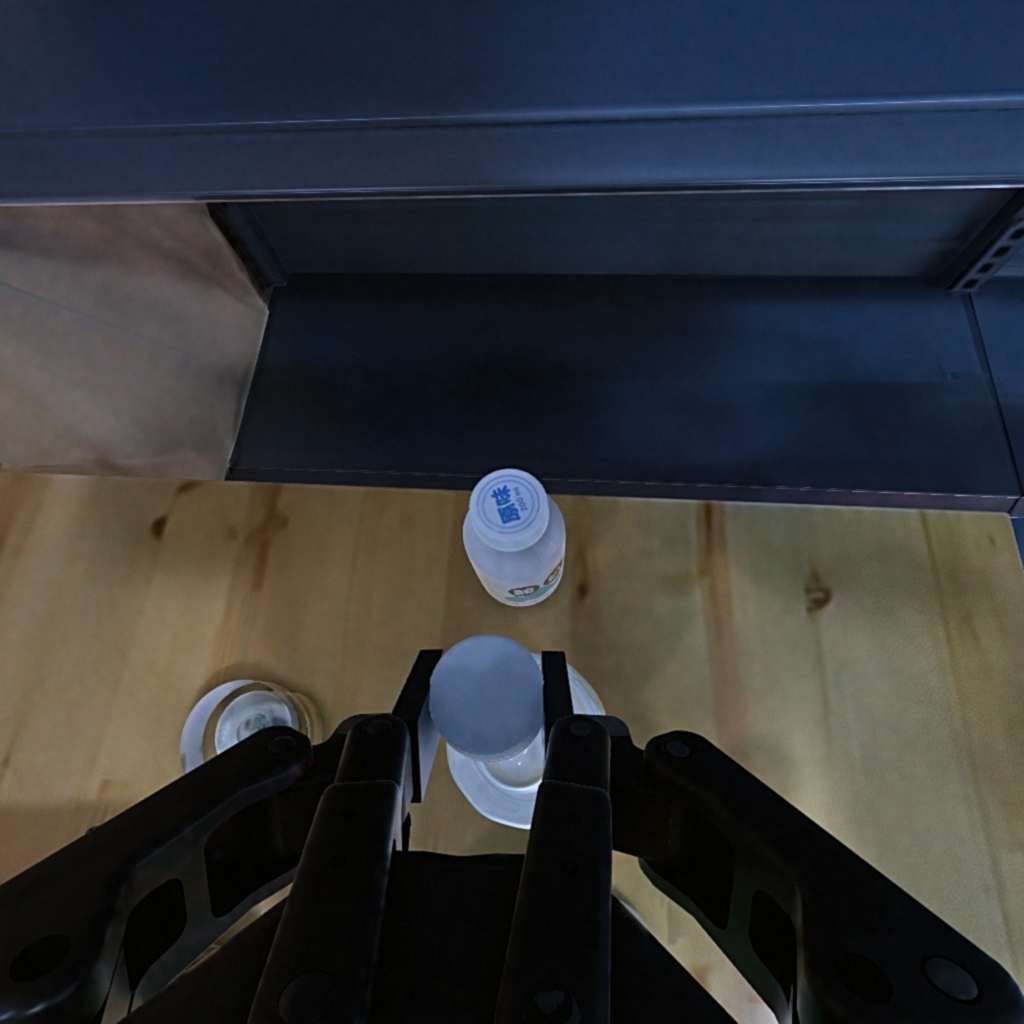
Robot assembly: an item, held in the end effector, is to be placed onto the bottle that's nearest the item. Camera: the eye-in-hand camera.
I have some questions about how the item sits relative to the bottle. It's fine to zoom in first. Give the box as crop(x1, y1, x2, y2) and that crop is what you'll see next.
crop(330, 520, 640, 830)
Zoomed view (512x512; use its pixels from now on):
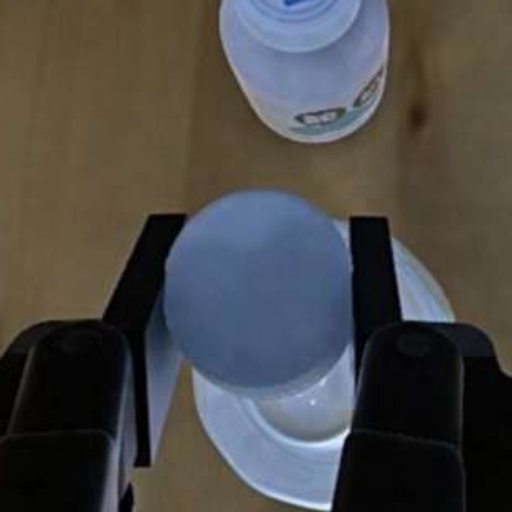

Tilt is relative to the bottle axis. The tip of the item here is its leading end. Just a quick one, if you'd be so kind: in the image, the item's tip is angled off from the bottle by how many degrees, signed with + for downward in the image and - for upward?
+9°

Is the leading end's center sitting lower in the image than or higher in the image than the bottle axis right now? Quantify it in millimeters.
Higher, 11.3 mm

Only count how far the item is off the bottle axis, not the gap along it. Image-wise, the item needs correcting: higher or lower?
Lower

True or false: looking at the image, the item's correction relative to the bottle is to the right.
True

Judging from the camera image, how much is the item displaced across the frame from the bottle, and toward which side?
5.9 mm toward the left

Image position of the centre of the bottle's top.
(308, 369)

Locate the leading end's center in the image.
(265, 300)

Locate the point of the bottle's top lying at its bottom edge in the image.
(308, 447)

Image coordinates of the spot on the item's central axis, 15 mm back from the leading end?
(256, 281)

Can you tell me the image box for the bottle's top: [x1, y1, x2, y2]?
[239, 296, 378, 447]

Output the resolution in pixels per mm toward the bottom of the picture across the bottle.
6.1

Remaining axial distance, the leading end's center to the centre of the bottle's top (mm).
Unclear from nearly end-on: about 9 to 27 mm. A side view would settle it.

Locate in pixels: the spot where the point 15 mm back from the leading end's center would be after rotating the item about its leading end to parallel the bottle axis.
(255, 298)

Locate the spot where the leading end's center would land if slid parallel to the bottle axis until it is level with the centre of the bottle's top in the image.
(276, 302)
